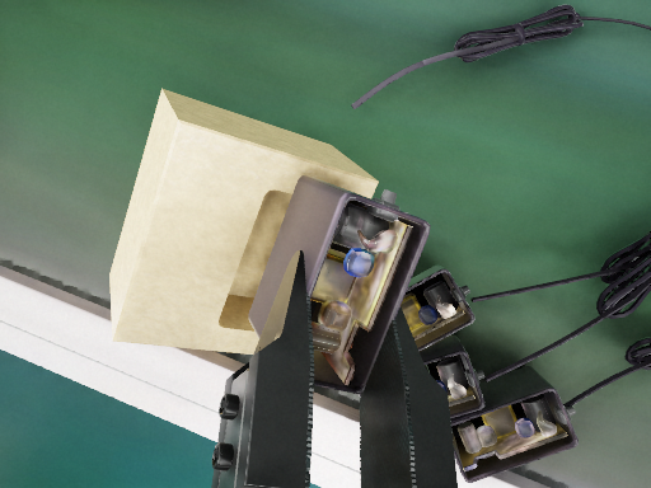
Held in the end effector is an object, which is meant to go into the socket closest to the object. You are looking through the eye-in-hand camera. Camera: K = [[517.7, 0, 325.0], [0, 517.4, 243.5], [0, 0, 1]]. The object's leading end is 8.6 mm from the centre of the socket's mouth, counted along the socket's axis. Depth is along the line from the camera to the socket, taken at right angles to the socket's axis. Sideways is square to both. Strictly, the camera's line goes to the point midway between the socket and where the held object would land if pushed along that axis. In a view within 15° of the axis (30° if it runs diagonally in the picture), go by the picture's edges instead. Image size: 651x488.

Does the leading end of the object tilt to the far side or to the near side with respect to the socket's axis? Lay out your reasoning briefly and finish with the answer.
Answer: Leading end at (308, 258)
30 mm back along its center line: (342, 287)
If it were straight, that would be at (345, 309)
The difference has a component of 18.2 px to the near side
At about 2.81 px/mm, that's 18.2 / 2.81 = 6.5 mm
Its tail end leans asin(6.5 / 30) = 13° that way, so its leading end points to the far side
So: far side
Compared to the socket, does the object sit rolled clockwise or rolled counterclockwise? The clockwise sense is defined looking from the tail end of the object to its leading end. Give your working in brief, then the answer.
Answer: Across its leading end, its midline runs from (282, 328) to (336, 185)
Matched to the socket, that would run from (286, 329) to (332, 184)
So it's rolled about 3° clockwise
So: clockwise
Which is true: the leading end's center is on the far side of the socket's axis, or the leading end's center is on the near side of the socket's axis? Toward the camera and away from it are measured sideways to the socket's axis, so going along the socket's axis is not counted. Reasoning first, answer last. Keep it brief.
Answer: Leading end at (308, 258), socket at (280, 268)
Gap along the axis ≈ 8.6 mm
Pushed straight in, it lands at (300, 246)
Its miss has a component of 6.8 px to the near side
Scale that way ≈ 2.47 px/mm
Offset = 6.8 / 2.47 = 2.8 mm
So: near side
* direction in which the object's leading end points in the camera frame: [-0.33, -0.23, 0.92]
